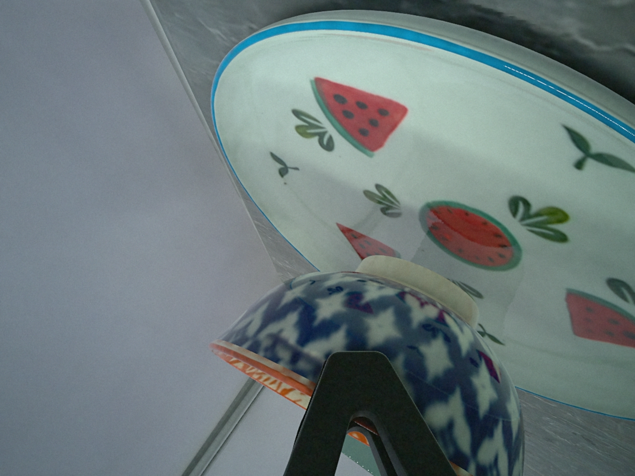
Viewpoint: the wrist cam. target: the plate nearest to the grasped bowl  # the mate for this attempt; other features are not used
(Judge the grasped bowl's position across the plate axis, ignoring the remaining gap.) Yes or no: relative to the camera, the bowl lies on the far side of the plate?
Yes
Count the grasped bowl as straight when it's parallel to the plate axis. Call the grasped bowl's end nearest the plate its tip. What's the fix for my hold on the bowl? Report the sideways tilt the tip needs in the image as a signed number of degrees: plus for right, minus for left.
6.1°
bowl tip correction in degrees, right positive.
6.1
